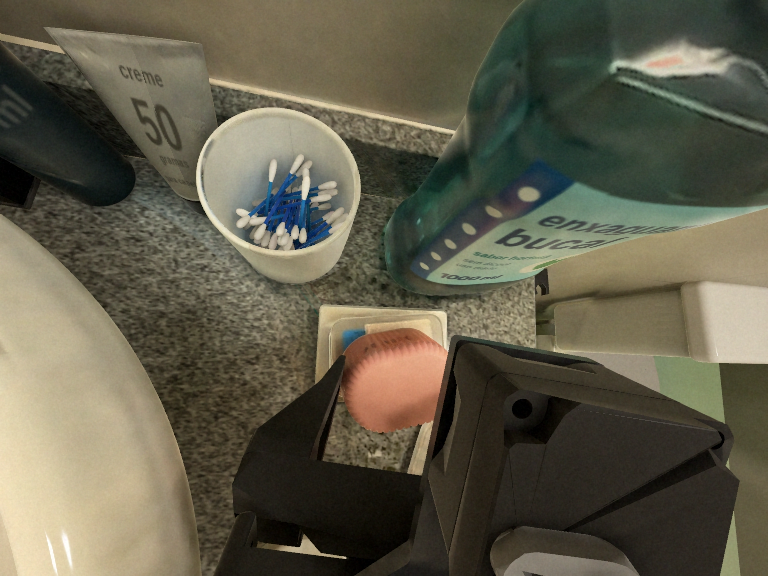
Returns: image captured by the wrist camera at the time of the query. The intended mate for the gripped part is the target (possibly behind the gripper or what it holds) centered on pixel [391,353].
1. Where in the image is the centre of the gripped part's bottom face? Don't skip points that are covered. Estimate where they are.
(389, 367)
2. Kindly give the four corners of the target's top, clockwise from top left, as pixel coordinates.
(331, 317), (442, 313), (448, 388), (333, 398)
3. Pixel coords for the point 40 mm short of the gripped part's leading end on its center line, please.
(407, 387)
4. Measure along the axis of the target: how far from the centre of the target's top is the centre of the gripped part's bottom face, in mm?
Unclear from nearly end-on: probably 0 to 17 mm. A look from the side would settle it.
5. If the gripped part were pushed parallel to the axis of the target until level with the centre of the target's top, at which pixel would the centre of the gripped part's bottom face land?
(388, 367)
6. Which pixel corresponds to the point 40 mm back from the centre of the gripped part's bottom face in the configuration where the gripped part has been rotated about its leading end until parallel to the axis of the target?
(406, 374)
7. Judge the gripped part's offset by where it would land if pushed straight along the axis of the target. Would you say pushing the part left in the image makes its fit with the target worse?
Yes
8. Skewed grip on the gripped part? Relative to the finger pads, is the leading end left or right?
Left
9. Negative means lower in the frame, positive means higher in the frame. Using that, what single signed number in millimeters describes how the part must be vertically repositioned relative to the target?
+9 mm
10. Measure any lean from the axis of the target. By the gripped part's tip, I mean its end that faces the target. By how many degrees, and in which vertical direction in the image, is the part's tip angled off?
9° up
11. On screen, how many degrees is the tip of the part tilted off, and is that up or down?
9°, up
